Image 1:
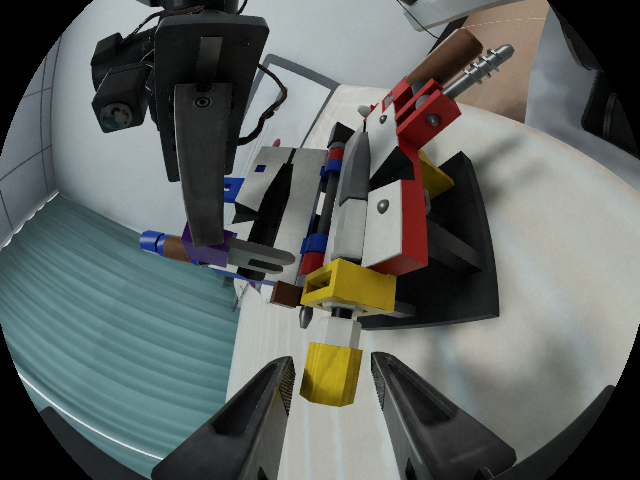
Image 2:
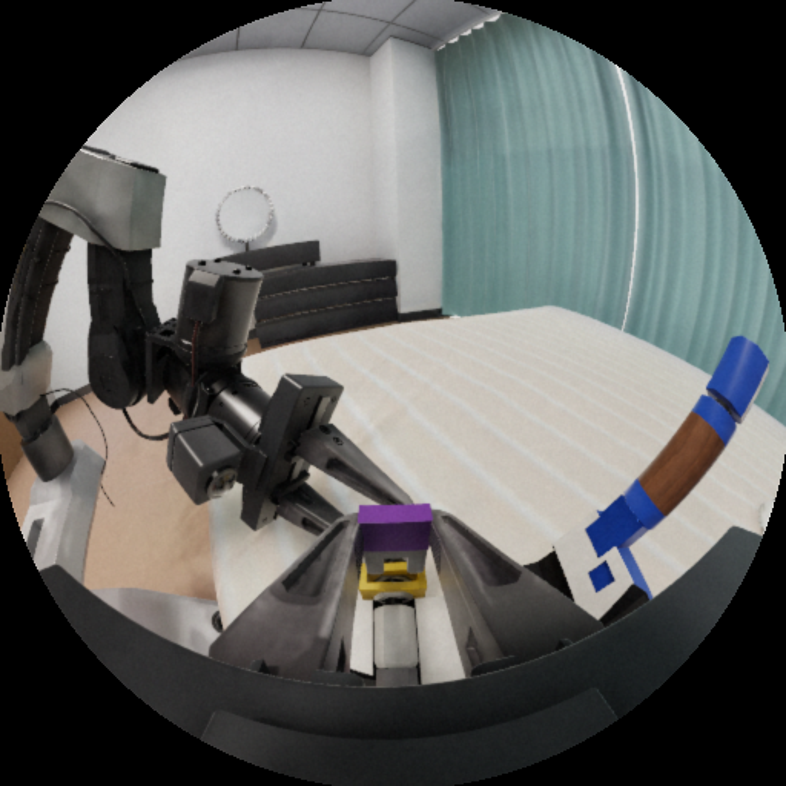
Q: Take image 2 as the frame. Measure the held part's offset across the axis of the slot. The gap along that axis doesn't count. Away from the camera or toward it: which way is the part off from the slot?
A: toward

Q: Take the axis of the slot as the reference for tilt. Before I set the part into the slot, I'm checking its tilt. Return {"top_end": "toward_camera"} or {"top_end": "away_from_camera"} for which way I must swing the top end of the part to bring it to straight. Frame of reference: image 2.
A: {"top_end": "toward_camera"}

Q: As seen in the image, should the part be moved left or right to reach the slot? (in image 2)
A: Left

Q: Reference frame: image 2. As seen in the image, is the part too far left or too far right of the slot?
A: Too far right

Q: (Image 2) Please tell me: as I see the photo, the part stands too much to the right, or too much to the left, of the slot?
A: Too much to the right
